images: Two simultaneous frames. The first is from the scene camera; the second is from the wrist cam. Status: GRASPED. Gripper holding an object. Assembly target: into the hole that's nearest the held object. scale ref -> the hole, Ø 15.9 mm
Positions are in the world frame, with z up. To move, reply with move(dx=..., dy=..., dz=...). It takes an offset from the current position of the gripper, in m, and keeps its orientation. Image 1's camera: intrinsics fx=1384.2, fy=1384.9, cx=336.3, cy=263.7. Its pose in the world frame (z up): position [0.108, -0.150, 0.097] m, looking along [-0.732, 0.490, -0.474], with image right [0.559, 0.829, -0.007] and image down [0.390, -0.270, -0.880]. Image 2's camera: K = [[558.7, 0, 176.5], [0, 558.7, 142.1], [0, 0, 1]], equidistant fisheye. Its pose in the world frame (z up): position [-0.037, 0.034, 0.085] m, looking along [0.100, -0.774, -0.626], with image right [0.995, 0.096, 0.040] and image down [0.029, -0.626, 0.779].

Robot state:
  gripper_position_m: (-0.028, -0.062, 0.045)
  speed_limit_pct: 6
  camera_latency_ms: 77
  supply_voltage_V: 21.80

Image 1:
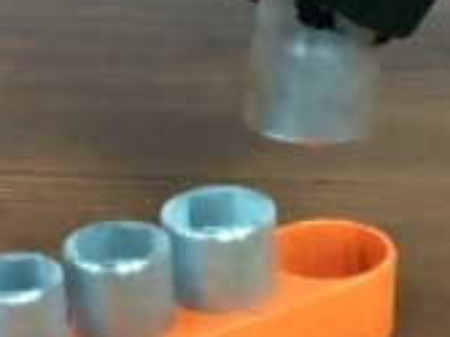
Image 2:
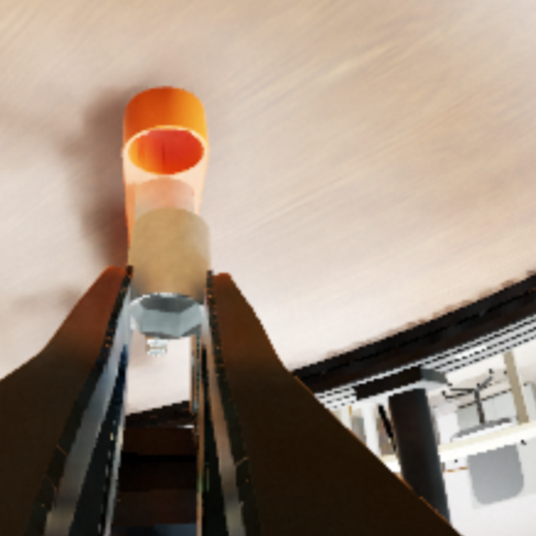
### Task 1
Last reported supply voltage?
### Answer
21.80 V

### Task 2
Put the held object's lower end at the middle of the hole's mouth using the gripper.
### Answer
move(dx=-0.001, dy=0.003, dz=-0.018)
